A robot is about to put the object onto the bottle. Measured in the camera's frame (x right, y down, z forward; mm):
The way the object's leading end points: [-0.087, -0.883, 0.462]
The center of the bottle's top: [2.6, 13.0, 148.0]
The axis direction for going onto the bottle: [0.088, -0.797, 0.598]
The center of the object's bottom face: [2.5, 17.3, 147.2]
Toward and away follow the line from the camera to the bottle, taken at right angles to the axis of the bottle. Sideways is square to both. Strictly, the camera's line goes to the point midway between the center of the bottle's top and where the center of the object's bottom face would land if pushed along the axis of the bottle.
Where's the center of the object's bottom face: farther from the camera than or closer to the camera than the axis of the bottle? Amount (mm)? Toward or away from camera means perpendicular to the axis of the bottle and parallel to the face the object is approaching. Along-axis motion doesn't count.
Farther, 1.9 mm
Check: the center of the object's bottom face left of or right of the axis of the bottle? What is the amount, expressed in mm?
Right, 0.4 mm
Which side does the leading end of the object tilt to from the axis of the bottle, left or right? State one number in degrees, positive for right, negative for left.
-10
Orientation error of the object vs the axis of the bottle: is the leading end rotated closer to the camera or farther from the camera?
Closer
